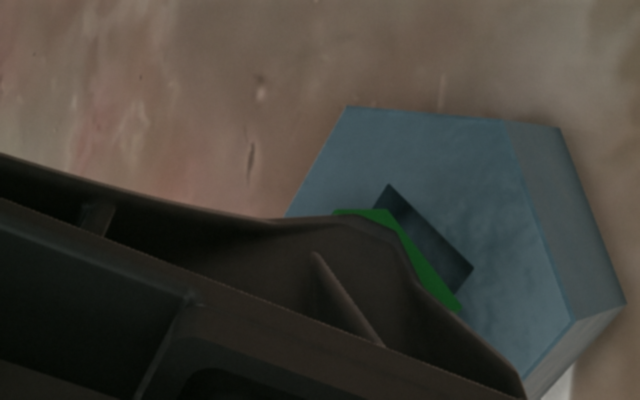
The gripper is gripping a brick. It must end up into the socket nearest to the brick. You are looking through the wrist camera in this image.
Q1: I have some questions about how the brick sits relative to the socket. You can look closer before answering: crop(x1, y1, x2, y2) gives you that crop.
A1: crop(260, 20, 640, 400)
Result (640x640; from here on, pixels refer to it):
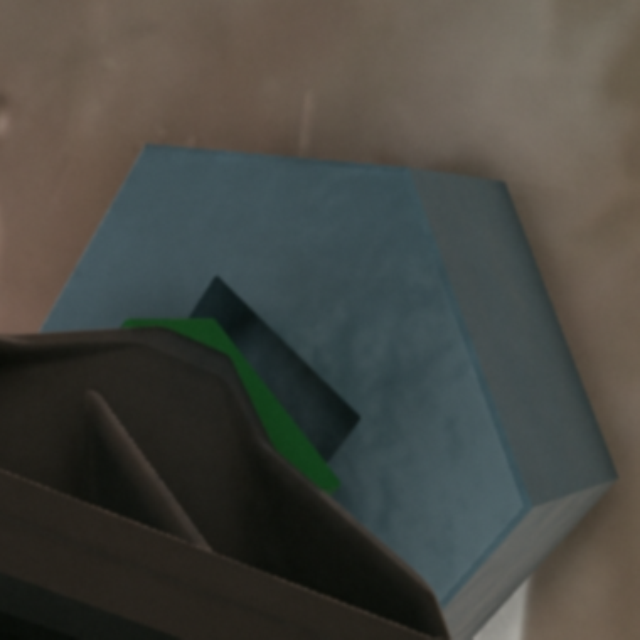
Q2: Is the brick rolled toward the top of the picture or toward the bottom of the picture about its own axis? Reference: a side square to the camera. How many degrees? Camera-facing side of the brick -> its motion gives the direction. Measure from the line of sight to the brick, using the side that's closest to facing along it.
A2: Up, 33 deg
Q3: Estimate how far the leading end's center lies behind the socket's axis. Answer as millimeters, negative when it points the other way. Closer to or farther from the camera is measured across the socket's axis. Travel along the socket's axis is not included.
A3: -1
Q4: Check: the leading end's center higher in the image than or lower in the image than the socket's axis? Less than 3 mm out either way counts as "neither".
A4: Lower
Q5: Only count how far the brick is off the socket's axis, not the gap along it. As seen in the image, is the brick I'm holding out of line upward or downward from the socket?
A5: downward
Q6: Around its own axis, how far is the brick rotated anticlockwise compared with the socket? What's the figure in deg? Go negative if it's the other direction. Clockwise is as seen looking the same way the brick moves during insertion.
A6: -6
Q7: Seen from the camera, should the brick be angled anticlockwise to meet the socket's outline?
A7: Yes
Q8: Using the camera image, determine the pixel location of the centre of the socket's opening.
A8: (229, 423)
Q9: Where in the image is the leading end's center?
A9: (213, 467)
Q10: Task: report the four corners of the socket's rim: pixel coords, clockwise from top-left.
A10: (216, 274), (361, 417), (243, 574), (118, 427)
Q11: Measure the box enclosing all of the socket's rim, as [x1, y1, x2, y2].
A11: [118, 274, 361, 574]
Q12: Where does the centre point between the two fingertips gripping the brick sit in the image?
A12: (129, 436)
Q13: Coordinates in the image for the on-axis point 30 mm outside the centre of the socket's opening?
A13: (97, 442)
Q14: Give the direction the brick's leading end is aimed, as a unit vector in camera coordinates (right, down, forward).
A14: [0.70, 0.00, 0.72]
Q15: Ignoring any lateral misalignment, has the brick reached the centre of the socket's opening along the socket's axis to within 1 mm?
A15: No
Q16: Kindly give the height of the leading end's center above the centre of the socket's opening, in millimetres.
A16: 7 mm
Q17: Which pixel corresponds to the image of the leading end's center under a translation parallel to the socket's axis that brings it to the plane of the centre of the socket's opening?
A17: (240, 462)
